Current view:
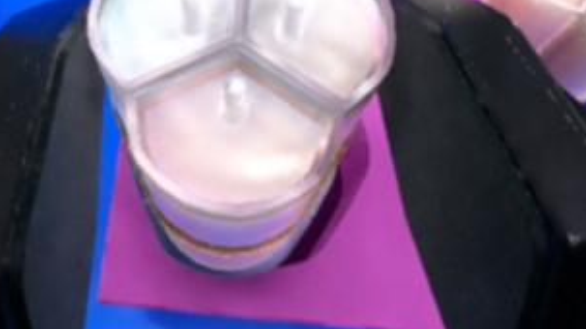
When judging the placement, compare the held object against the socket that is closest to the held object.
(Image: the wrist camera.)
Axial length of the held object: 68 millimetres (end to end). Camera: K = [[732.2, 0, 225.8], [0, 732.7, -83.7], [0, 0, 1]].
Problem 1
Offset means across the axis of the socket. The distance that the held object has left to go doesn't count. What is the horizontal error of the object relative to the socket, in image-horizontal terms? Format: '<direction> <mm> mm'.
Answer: left 6.5 mm
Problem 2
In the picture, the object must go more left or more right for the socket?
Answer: More right
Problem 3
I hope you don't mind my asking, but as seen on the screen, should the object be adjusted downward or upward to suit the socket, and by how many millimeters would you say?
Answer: Upward, 1.9 mm
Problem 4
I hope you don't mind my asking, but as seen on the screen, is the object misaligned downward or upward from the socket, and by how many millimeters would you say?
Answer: Downward, 1.9 mm
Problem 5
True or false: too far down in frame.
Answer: True
